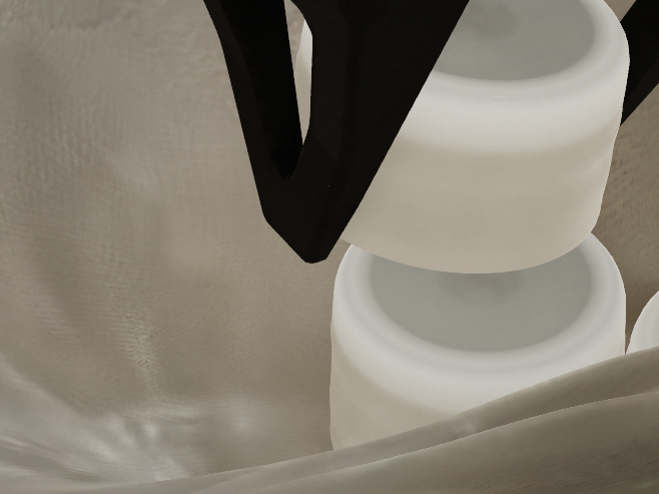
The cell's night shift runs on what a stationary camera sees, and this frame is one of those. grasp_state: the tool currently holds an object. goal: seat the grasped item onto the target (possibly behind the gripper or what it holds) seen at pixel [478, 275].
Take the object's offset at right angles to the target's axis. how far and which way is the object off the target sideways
7 mm left
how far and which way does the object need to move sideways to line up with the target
7 mm right
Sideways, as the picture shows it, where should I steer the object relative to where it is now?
Further right
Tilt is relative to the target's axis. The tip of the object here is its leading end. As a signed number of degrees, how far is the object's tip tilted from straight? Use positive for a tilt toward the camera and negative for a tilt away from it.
+5.5°
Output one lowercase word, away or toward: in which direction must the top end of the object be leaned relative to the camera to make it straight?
toward
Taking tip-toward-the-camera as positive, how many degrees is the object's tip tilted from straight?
5.5 degrees
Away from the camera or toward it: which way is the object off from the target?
toward
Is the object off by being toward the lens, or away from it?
Toward the lens, 14 mm.
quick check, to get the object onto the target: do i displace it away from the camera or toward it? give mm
away from the camera, 14 mm
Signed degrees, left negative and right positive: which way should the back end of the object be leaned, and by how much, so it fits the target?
-7.3°
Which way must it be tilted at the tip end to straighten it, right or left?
right
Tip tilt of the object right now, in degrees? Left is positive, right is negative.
+7.3°
